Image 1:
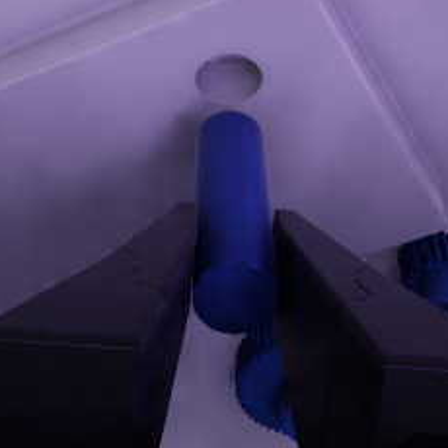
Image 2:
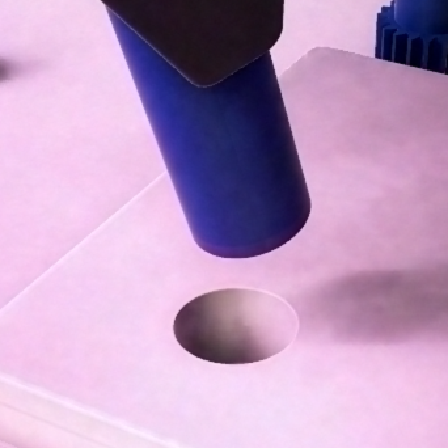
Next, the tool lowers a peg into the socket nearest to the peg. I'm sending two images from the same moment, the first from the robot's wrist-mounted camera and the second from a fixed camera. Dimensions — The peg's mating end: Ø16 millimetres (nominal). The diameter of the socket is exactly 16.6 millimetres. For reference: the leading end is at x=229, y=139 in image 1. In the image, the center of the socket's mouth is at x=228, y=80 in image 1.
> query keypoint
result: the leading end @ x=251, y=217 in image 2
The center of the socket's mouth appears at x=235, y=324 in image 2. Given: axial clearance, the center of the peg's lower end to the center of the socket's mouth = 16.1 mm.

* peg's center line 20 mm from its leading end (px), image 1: x=231, y=195
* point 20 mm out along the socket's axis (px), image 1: x=230, y=144
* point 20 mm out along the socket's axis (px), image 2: x=231, y=198
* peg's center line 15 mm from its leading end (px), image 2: x=221, y=125
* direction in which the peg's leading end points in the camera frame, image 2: [0.24, 0.64, 0.73]
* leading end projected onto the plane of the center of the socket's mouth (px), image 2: x=253, y=317
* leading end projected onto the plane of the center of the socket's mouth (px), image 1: x=228, y=88
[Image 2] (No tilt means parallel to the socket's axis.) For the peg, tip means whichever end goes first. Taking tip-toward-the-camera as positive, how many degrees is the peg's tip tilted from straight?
-8 degrees
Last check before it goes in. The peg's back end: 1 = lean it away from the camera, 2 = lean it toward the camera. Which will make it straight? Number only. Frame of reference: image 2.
1
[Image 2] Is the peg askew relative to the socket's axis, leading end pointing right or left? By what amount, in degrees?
13° right
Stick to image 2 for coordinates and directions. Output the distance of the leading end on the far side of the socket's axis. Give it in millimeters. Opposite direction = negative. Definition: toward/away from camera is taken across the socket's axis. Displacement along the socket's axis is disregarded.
1.4
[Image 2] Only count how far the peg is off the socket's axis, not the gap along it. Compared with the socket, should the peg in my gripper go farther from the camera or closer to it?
It should go closer to the camera.
